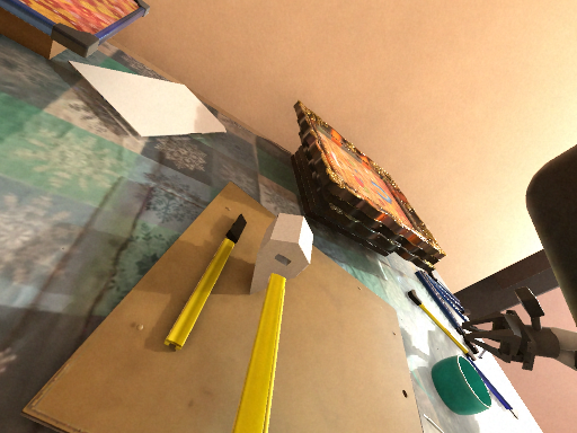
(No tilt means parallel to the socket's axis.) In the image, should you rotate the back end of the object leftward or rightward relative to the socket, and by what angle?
Leftward, 2°
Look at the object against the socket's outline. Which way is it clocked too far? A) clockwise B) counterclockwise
B
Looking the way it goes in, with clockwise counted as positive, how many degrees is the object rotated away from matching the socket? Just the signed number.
-13
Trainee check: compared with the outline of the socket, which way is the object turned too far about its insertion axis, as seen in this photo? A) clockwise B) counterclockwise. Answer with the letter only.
B
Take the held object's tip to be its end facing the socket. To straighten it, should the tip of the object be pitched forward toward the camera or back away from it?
The tip should be pitched forward toward the camera.
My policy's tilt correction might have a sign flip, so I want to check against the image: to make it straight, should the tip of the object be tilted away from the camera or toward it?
The tip should be tilted toward the camera.
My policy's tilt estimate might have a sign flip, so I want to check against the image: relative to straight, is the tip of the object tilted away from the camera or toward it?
The tip is tilted away from the camera.
